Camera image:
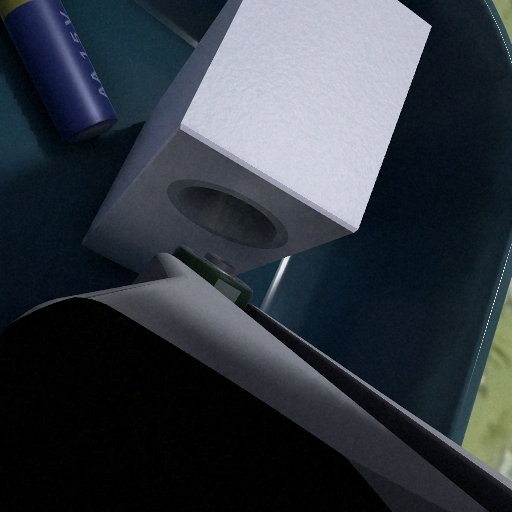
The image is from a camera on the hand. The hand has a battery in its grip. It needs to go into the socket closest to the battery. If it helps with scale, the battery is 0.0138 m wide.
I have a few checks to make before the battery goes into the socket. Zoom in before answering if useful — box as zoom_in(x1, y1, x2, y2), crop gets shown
zoom_in(160, 140, 380, 360)
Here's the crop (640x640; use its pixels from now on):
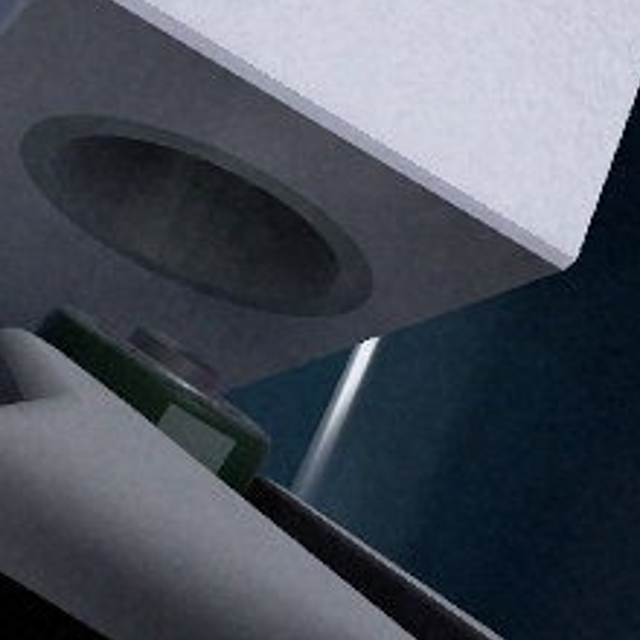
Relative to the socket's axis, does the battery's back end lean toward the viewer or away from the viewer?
away
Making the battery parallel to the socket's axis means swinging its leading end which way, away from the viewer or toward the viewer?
away
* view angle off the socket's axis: 69°
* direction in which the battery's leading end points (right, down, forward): [0.54, -0.84, -0.01]
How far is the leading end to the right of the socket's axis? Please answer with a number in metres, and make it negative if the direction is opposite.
0.0020
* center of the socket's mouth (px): (195, 222)
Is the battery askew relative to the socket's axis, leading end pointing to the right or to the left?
right
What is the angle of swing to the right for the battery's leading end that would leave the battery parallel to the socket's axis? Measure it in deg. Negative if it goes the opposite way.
-9
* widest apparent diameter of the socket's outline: 312 px
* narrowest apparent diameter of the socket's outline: 113 px
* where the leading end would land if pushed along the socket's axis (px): (229, 240)
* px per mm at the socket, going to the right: 18.7
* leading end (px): (182, 347)
